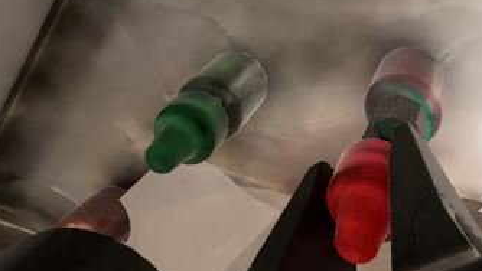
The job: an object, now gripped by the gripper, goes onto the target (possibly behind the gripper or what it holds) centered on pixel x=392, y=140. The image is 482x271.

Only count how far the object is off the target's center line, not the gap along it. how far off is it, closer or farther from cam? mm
farther, 2.0 mm

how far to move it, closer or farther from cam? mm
closer, 2.0 mm
